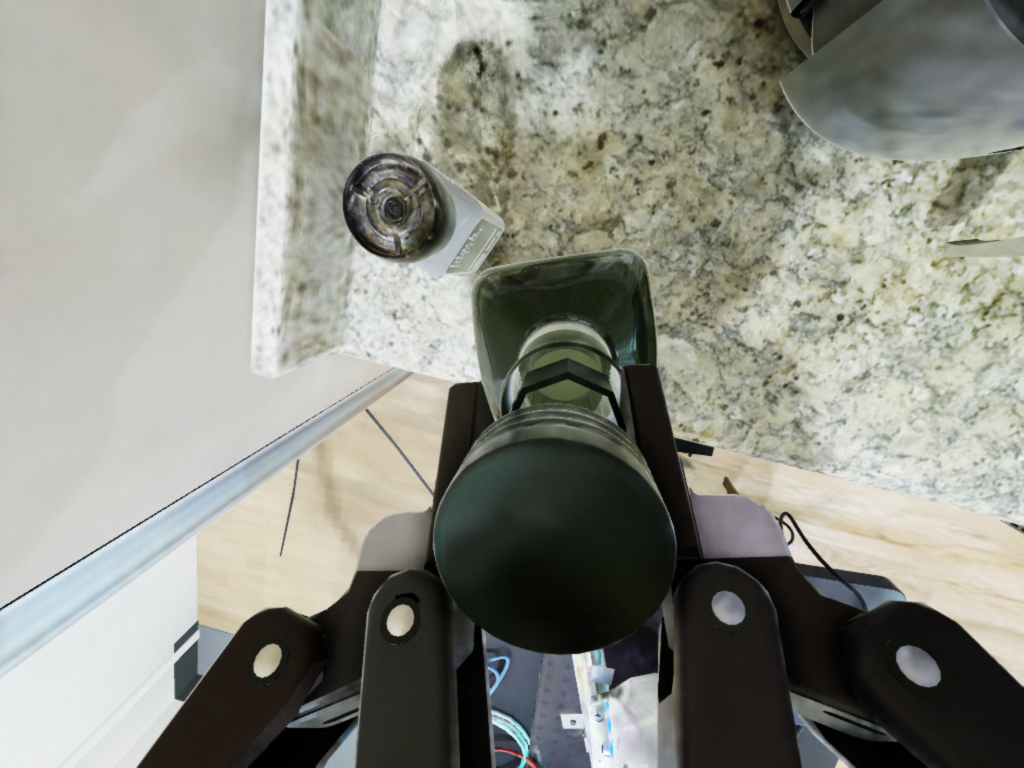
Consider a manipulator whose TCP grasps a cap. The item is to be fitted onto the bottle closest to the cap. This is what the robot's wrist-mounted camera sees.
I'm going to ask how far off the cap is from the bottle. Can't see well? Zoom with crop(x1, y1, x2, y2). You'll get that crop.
crop(380, 280, 720, 620)
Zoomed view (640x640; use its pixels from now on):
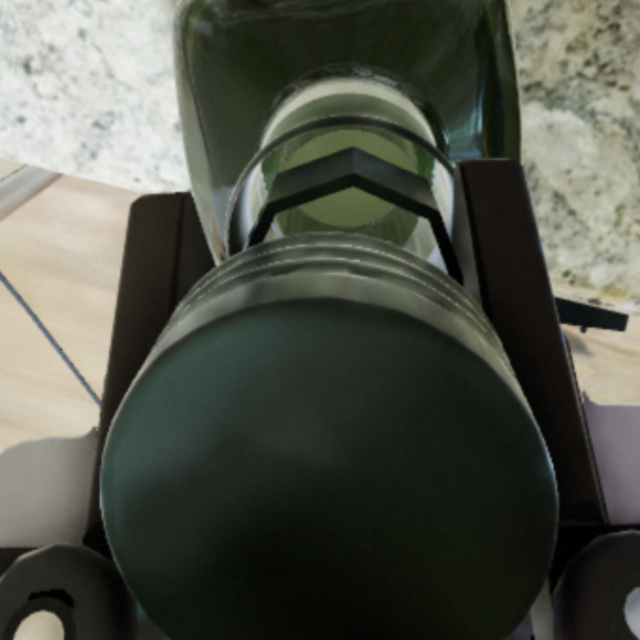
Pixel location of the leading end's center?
(327, 399)
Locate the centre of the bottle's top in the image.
(347, 287)
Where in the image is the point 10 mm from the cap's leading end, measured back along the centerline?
(324, 462)
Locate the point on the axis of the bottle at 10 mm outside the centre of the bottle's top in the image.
(348, 326)
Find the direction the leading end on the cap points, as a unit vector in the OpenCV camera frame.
[0.12, -0.23, 0.97]
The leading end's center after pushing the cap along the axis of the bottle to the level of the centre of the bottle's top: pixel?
(331, 309)
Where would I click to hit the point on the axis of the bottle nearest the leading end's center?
(348, 373)
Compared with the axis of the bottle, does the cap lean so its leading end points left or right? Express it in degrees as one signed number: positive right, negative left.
0
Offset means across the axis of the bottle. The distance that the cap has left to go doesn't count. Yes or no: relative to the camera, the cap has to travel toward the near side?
Yes
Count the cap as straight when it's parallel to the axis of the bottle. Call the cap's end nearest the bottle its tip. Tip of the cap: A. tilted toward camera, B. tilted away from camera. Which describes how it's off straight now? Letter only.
B
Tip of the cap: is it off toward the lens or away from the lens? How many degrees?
Away from the lens, 3°
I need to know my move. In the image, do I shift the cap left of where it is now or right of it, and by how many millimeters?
Right of it, 1.7 mm
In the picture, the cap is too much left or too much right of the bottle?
Too much left
